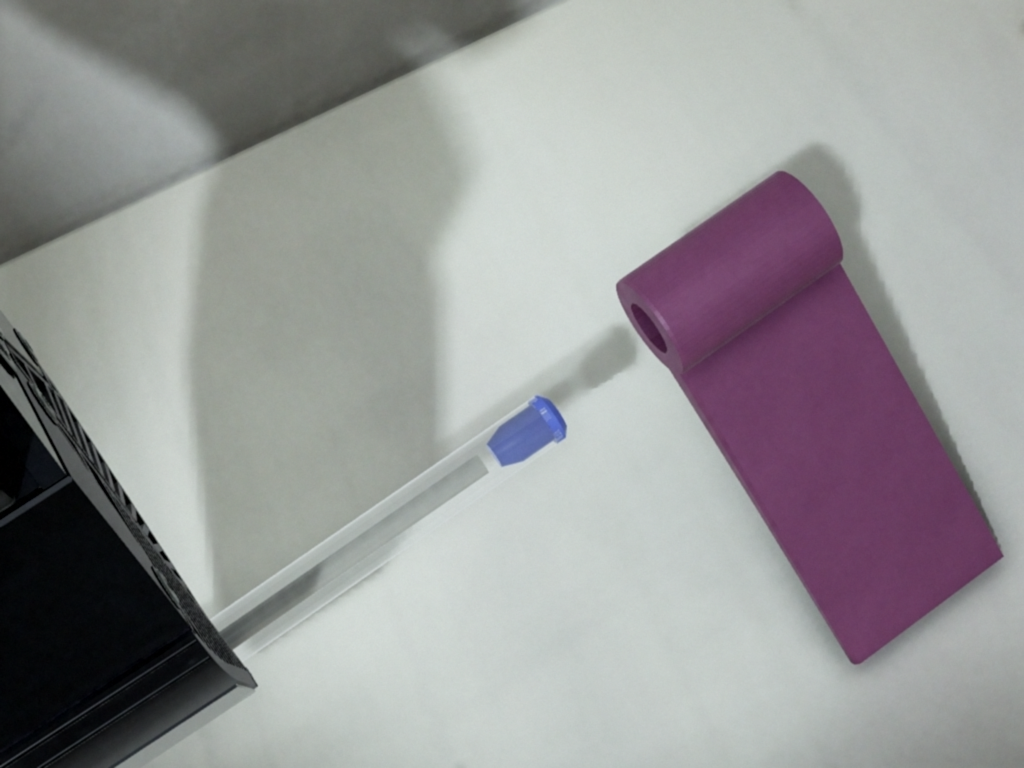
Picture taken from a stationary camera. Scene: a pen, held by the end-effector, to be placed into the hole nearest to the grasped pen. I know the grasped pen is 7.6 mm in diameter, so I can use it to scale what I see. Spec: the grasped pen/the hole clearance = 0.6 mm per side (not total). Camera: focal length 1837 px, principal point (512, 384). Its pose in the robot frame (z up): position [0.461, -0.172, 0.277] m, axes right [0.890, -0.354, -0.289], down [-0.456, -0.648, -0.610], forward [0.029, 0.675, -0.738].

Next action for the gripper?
Move the pen 2.4 mm up in the image and 2.0 mm farther from the camera. Then push it straight in.

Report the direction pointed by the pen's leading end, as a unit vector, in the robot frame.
[0.99, 0.16, 0.02]

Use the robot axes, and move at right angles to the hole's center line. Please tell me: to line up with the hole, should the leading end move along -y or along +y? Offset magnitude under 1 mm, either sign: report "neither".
+y

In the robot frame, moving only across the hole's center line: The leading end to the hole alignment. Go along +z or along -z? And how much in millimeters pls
0.0 mm

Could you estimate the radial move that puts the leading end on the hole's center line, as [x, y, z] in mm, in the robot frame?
[-0.6, 3.1, 0.0]

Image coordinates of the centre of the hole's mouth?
(648, 328)

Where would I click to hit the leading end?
(556, 412)

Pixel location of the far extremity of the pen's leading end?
(553, 414)

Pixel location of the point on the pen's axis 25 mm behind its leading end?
(413, 511)

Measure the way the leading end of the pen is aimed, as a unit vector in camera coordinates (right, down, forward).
[0.82, -0.56, 0.12]

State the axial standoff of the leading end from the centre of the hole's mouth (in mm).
18.7

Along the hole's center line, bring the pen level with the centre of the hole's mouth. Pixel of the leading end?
(660, 339)

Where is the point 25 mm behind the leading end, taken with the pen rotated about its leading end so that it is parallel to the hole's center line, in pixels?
(414, 512)

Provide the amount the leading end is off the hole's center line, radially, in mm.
3.1
